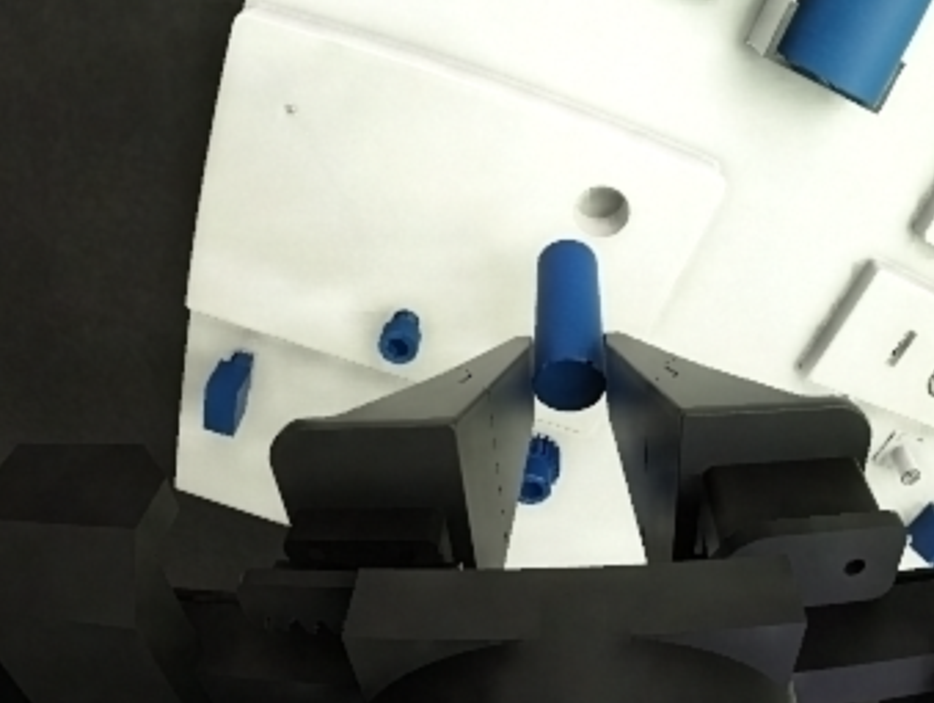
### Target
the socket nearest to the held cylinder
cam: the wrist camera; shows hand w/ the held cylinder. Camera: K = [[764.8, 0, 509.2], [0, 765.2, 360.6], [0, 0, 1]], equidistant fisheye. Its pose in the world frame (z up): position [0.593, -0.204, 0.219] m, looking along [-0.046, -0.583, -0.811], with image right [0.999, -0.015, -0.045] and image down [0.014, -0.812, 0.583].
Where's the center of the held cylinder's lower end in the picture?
(567, 263)
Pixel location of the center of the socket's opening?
(601, 212)
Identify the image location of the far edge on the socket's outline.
(603, 237)
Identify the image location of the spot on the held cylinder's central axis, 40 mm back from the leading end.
(569, 359)
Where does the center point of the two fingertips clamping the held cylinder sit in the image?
(569, 348)
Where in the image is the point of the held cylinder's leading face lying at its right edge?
(597, 261)
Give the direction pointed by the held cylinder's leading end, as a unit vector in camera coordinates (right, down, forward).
[0.05, -0.64, 0.77]
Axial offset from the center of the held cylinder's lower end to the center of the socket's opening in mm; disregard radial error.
26 mm
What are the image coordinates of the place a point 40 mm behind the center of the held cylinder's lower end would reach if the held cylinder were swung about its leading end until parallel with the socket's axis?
(570, 349)
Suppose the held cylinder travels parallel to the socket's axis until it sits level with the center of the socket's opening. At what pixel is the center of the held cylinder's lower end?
(565, 221)
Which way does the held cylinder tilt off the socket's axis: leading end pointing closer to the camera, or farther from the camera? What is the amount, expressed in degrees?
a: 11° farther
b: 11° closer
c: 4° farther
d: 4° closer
d
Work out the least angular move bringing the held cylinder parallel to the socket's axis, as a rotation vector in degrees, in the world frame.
[-4, 0, 0]
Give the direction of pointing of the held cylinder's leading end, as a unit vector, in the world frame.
[0.01, 0.07, -1.00]
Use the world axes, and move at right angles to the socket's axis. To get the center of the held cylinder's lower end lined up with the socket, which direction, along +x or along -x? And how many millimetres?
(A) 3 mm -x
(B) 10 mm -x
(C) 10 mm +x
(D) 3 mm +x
C
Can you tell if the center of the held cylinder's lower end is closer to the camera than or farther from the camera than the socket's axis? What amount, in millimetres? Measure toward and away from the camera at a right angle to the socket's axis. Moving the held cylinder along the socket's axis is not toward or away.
farther, 2 mm
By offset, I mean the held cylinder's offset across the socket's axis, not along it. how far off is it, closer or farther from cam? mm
farther, 2 mm
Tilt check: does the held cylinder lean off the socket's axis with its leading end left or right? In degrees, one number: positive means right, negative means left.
+1
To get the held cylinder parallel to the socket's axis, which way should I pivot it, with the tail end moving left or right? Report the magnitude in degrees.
right, 1°
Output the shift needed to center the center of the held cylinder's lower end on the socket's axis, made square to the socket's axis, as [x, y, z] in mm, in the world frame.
[10.4, 3.3, 0.0]
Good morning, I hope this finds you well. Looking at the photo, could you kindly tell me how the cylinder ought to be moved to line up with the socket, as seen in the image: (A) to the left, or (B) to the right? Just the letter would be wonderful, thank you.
B
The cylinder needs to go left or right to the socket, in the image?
Right
